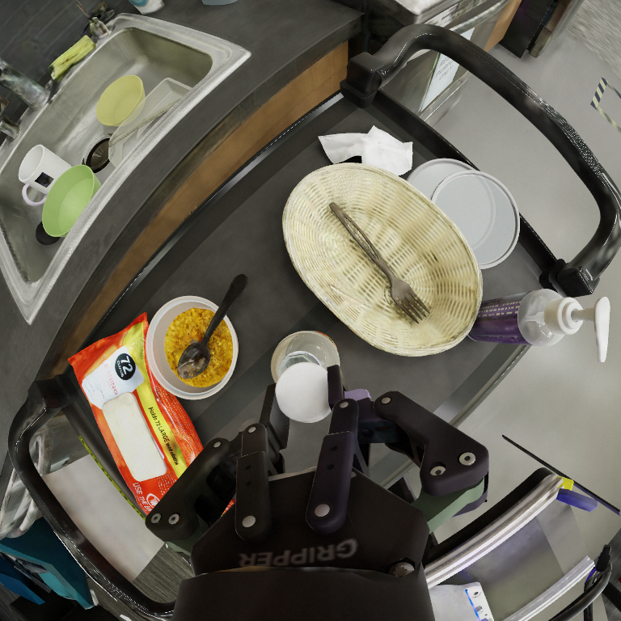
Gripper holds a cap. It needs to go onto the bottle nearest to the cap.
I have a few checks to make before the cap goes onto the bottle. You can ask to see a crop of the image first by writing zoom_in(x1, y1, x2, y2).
zoom_in(270, 320, 390, 440)
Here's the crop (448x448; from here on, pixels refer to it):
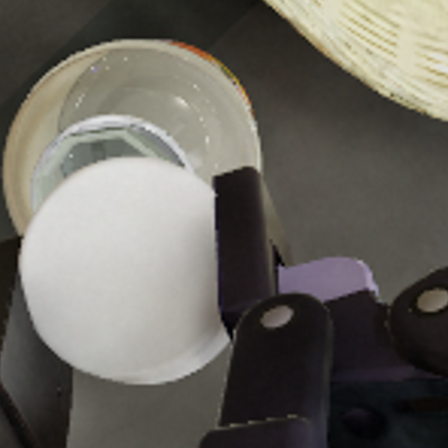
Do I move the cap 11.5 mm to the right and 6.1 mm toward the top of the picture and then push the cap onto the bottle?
Not yet. That move goes the wrong way. Tilt the cap's back end 6° to the right and 19° toward the bottom of the picture, pivoting on its leading end. Shift the cap 11.5 mm to the left and 6.1 mm toward the top of the picture. Then guide it straight on.
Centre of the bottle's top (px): x=104, y=202
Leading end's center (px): x=144, y=277
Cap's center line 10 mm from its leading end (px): x=131, y=268
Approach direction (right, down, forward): [0.09, 0.06, 0.99]
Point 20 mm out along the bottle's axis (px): x=89, y=218
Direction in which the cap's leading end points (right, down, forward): [0.19, 0.38, 0.91]
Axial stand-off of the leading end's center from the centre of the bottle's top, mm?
Hard to tell when looking along the axis: roughly 31 to 55 mm. A side view would settle it.
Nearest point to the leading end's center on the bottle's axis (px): x=71, y=238
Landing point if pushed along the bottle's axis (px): x=164, y=234
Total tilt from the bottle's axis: 20°
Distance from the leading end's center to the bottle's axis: 13.0 mm
